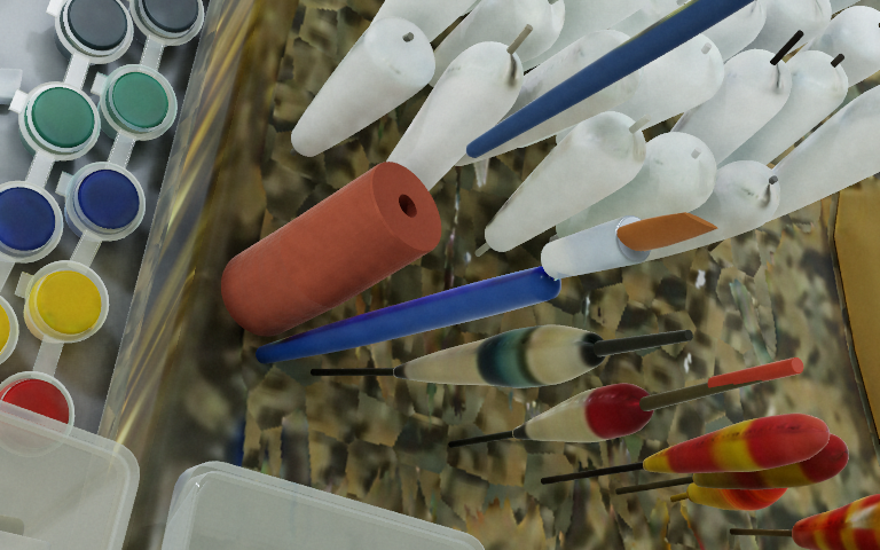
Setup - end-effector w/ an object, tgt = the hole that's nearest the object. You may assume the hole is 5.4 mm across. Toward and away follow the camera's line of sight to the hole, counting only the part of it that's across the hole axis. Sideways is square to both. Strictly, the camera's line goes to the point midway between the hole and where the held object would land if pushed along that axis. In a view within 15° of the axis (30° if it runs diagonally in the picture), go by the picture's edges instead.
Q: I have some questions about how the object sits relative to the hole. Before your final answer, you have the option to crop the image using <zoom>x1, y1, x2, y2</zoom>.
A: <zoom>340, 50, 580, 290</zoom>
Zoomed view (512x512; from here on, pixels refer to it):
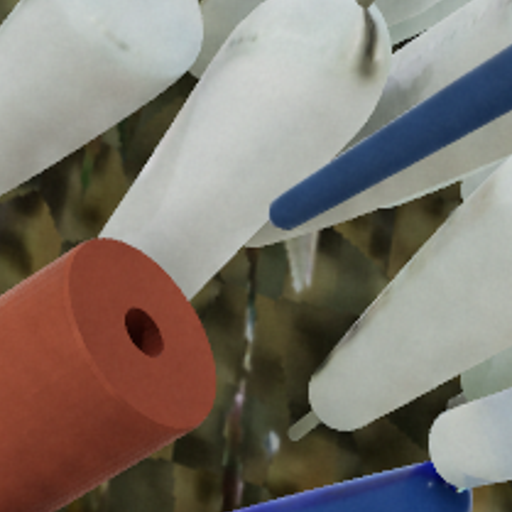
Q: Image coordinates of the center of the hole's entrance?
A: (144, 332)
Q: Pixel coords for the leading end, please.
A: (272, 220)
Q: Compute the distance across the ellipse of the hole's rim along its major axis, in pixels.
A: 56
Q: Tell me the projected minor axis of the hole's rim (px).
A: 29
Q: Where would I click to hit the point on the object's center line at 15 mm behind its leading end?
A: (390, 148)
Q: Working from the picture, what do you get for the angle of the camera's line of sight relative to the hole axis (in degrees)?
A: 58
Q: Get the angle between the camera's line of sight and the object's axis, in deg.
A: 56
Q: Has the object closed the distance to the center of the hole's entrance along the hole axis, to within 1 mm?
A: No
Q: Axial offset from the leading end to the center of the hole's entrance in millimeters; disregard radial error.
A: 18.6 mm
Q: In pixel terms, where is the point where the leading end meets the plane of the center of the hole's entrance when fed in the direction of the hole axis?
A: (129, 311)
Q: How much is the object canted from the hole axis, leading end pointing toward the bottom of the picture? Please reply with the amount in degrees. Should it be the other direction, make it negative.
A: -1
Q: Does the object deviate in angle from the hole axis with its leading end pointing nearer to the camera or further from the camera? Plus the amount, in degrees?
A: 5° further
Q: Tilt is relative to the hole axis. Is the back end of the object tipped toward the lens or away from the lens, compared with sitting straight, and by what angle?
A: Toward the lens, 5°
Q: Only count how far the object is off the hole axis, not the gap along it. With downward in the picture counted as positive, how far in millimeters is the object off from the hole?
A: -2.5 mm
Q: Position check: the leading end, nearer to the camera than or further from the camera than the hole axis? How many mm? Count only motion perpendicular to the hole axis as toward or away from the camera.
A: 0.3 mm nearer
